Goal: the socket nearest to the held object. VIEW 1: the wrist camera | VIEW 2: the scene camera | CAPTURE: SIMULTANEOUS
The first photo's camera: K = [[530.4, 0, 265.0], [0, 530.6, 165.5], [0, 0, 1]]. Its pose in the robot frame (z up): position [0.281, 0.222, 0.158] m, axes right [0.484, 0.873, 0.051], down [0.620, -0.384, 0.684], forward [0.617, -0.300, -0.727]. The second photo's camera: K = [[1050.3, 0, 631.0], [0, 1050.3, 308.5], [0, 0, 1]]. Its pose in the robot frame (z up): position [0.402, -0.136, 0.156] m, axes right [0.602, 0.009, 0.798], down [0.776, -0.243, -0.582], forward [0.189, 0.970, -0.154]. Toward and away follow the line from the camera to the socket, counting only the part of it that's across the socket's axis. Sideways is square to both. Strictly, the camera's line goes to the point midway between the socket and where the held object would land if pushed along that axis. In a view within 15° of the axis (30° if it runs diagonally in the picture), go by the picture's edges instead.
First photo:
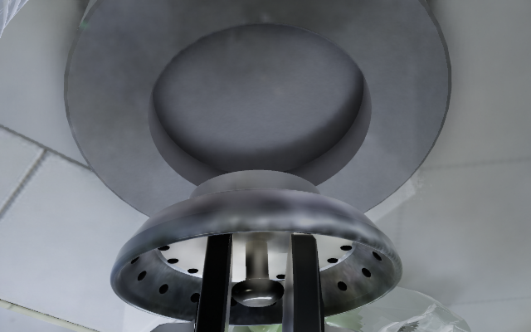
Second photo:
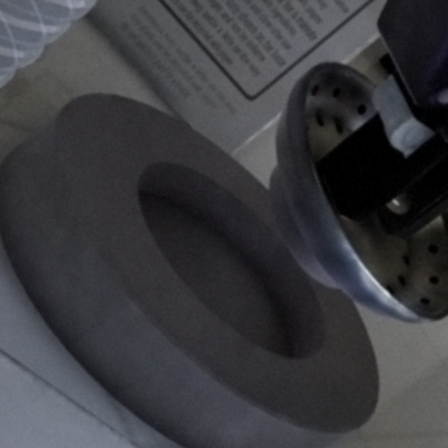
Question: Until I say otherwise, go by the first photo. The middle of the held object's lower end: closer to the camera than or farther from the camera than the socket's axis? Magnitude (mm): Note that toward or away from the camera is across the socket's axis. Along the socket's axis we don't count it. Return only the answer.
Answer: 8.3 mm farther

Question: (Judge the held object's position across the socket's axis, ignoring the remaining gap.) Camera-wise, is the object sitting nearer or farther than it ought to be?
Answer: farther

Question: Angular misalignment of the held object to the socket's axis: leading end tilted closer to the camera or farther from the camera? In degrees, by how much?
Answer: 16° closer

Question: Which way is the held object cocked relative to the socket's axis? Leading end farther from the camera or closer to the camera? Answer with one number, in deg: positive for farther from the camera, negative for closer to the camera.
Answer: -16

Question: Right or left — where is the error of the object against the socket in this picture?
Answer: Left

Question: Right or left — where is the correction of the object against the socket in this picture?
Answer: Right

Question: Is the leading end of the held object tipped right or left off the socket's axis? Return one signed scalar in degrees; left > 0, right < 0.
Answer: -1

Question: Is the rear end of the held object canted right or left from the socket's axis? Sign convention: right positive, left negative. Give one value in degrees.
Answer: -1
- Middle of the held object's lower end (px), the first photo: (255, 202)
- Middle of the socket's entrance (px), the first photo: (260, 123)
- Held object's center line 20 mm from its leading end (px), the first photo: (257, 266)
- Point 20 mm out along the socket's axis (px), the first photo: (263, 165)
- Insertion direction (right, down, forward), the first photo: [-0.05, -0.68, 0.73]
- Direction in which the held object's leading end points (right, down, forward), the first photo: [-0.04, -0.85, 0.52]
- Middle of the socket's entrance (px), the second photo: (238, 260)
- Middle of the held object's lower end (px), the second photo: (313, 224)
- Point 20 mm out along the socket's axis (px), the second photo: (288, 220)
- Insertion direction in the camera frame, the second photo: [-0.80, 0.58, 0.15]
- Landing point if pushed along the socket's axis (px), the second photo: (243, 280)
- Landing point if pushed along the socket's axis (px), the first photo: (252, 143)
